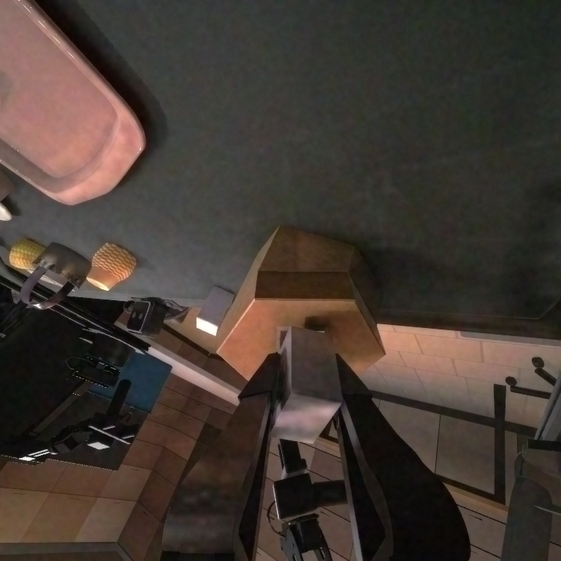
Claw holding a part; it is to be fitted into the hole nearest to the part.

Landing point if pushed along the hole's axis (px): (299, 344)

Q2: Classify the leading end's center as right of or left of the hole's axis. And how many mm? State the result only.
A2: 0 mm

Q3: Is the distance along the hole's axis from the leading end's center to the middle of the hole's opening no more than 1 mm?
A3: No

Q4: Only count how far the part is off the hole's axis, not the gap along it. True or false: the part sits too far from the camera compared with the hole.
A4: False
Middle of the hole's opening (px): (300, 354)
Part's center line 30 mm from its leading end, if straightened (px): (302, 408)

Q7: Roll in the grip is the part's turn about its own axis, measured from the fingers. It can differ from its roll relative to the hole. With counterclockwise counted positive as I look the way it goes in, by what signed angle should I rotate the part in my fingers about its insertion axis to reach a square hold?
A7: 17°

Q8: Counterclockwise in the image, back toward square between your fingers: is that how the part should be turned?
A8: Yes

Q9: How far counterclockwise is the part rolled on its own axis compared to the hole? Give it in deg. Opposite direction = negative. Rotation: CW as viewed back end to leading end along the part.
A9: -15
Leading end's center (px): (300, 352)
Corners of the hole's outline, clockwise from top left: (279, 330), (325, 331), (319, 374), (279, 374)

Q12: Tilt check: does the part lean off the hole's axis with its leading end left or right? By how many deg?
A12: 0°

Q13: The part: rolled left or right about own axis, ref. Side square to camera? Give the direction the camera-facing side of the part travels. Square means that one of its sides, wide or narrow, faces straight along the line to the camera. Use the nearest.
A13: Right
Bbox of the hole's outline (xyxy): [279, 330, 325, 374]
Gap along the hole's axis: 5 mm
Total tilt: 3°
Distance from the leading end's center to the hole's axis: 8 mm
